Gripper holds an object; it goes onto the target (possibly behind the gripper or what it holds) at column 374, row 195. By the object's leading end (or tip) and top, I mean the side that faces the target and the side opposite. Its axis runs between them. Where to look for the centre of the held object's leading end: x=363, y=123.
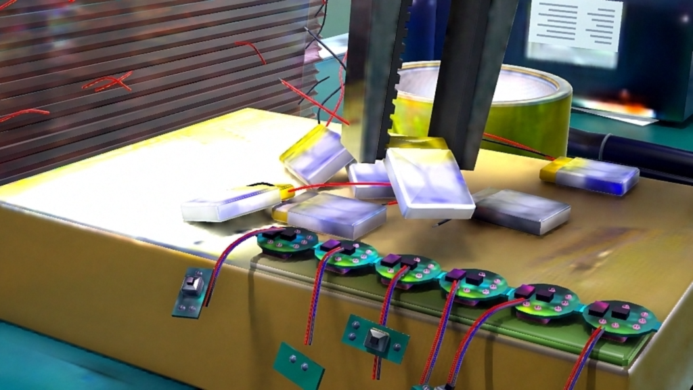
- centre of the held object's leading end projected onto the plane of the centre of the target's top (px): x=360, y=223
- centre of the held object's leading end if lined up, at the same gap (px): x=377, y=102

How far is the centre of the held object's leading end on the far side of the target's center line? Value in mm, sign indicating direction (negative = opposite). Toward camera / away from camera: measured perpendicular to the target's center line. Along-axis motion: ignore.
-27

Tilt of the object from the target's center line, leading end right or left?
left

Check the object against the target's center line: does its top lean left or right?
right

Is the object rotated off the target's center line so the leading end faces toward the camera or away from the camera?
away

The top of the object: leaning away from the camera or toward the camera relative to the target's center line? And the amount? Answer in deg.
toward, 24°
